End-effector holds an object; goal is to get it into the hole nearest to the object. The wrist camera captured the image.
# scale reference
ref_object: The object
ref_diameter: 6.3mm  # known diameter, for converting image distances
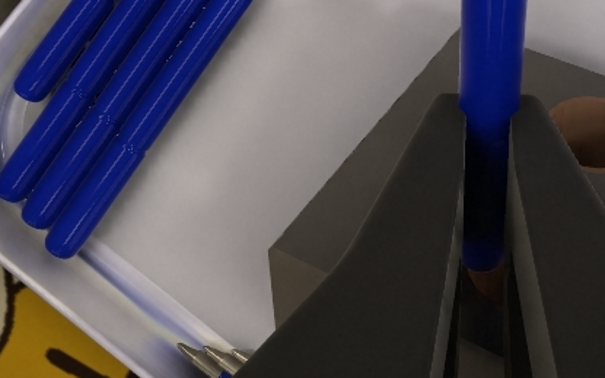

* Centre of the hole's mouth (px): (520, 261)
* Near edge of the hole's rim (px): (518, 308)
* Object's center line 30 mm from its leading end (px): (491, 59)
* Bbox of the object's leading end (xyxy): [455, 232, 507, 278]
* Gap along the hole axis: 1 mm
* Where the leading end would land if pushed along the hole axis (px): (481, 258)

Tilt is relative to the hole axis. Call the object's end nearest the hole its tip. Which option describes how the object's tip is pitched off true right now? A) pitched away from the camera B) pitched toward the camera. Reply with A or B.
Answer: A

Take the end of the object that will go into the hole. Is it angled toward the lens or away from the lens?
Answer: Away from the lens

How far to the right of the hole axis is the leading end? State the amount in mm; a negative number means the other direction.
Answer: -4

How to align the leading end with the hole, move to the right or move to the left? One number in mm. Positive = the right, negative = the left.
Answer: 4

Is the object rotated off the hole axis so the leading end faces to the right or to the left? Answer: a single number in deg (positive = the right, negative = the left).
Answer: 0

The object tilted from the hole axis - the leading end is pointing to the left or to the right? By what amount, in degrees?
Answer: 0°
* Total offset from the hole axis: 4 mm
